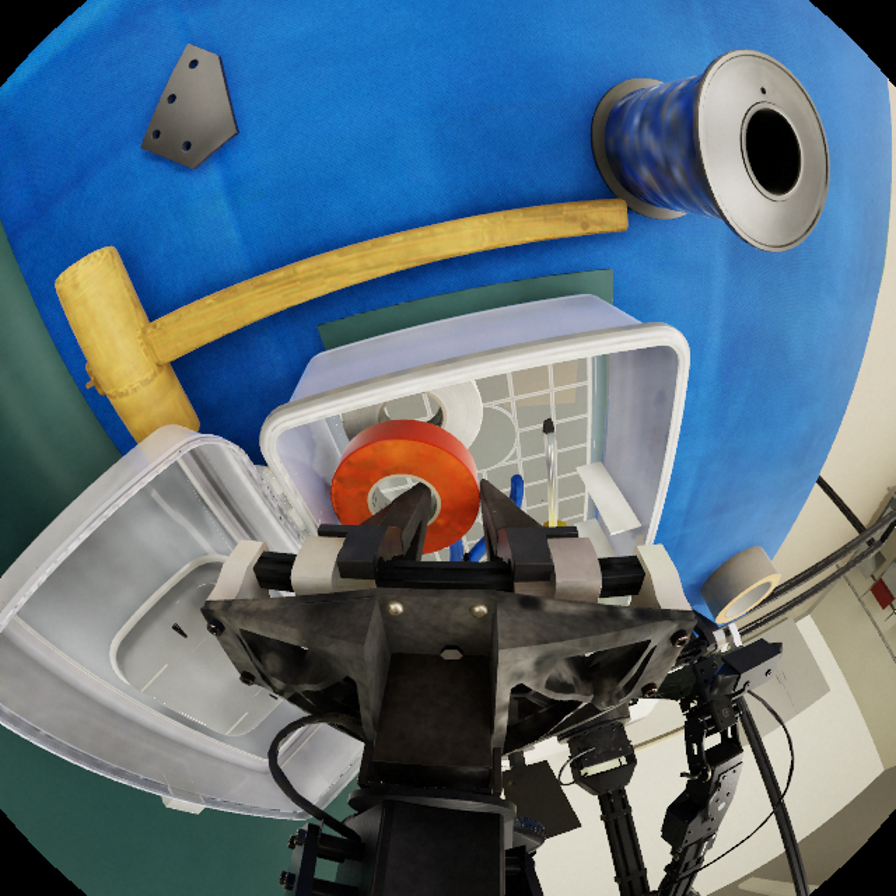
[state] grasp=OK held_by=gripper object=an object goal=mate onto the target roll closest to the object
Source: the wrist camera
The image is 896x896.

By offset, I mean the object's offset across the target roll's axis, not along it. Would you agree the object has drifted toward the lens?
No
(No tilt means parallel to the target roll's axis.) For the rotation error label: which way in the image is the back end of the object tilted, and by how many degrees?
Left, 6°
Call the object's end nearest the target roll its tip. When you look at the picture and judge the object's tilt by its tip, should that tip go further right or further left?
The tip should go further left.
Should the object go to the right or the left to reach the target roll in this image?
The right
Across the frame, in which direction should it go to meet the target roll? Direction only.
right
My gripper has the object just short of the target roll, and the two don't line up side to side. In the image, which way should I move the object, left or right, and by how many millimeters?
Right, 5 mm
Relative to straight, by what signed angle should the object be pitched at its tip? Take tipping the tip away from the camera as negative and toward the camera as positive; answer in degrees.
+5°
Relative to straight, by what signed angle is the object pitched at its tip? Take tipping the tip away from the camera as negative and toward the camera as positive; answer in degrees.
-5°
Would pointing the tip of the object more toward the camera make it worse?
No
